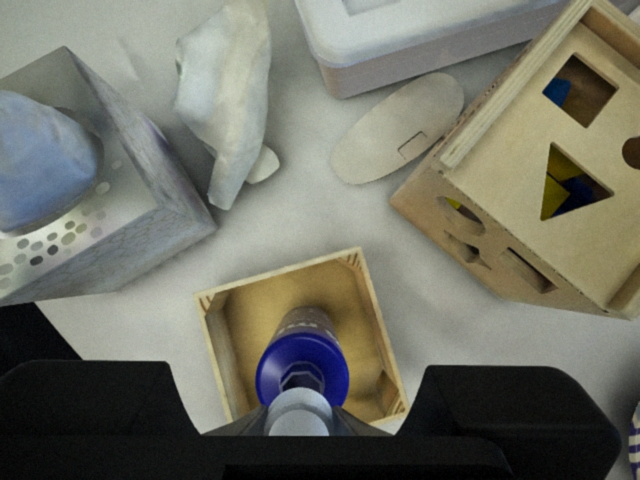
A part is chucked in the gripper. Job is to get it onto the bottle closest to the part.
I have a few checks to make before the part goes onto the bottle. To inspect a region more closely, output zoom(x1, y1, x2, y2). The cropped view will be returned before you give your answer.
zoom(220, 340, 360, 480)
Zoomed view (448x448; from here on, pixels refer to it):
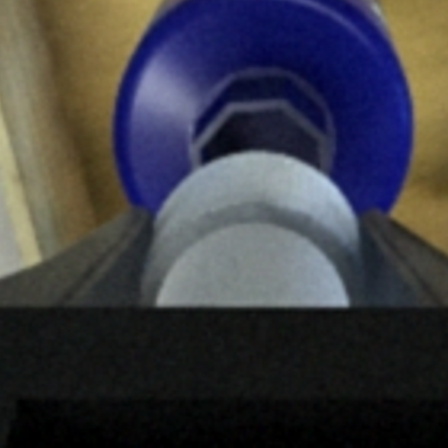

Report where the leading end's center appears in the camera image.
(255, 263)

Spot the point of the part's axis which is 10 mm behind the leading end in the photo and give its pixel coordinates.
(253, 298)

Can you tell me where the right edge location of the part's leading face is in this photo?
(364, 269)

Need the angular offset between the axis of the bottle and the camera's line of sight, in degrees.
18

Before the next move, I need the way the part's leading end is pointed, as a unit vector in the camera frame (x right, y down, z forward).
[-0.03, 0.08, 1.00]

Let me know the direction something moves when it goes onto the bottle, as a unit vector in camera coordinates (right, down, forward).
[-0.03, 0.07, 1.00]

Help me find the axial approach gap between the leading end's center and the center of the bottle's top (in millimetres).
28

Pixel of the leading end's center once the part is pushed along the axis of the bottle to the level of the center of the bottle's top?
(260, 186)

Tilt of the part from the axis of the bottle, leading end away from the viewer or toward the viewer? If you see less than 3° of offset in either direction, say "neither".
neither

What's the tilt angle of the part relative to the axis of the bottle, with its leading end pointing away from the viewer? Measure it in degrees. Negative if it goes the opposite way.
+1

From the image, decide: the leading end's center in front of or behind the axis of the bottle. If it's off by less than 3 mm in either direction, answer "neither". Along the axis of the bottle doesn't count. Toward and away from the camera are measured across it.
neither

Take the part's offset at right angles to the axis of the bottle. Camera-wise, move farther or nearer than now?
Nearer
